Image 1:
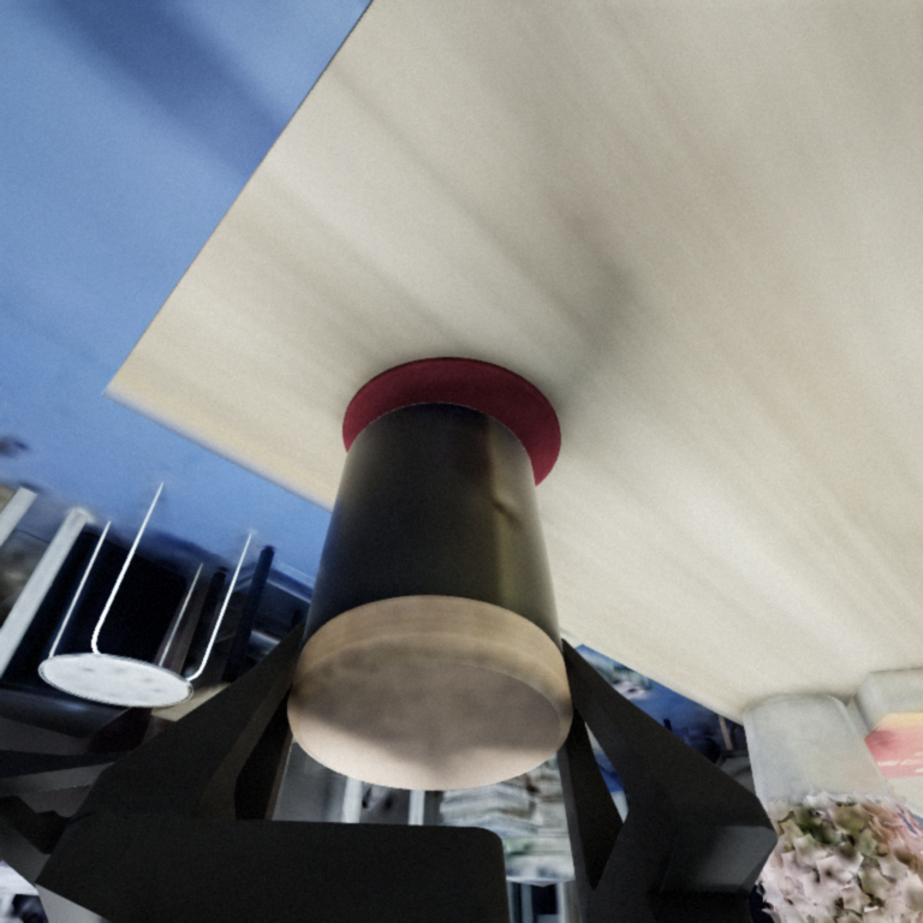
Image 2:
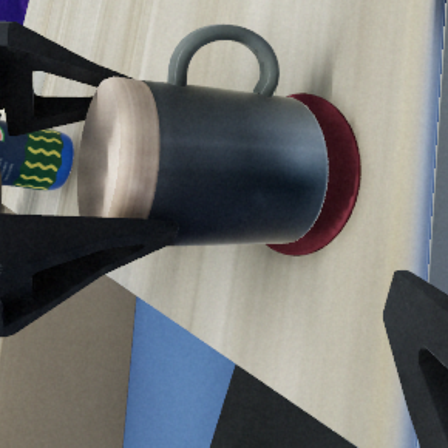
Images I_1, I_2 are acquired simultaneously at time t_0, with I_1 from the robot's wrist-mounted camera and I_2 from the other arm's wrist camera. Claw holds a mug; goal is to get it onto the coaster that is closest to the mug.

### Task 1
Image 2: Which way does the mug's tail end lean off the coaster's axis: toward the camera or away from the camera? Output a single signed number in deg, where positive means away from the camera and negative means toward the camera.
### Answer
8

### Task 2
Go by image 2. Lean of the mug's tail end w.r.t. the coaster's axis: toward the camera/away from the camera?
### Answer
Away

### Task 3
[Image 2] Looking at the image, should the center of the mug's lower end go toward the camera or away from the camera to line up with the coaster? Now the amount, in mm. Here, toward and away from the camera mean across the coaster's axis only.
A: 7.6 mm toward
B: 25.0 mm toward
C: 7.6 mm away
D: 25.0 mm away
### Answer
C

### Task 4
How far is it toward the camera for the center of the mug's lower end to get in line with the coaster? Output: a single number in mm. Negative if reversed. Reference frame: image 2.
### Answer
-7.6
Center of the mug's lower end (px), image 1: (438, 482)
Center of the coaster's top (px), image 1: (452, 447)
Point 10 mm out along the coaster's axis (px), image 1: (451, 464)
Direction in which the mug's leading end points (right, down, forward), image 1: [-0.01, -0.62, 0.79]
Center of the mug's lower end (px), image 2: (280, 168)
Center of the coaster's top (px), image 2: (289, 170)
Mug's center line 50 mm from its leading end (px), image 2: (201, 163)
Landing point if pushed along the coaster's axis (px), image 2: (299, 171)
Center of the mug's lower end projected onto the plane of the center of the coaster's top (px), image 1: (440, 455)
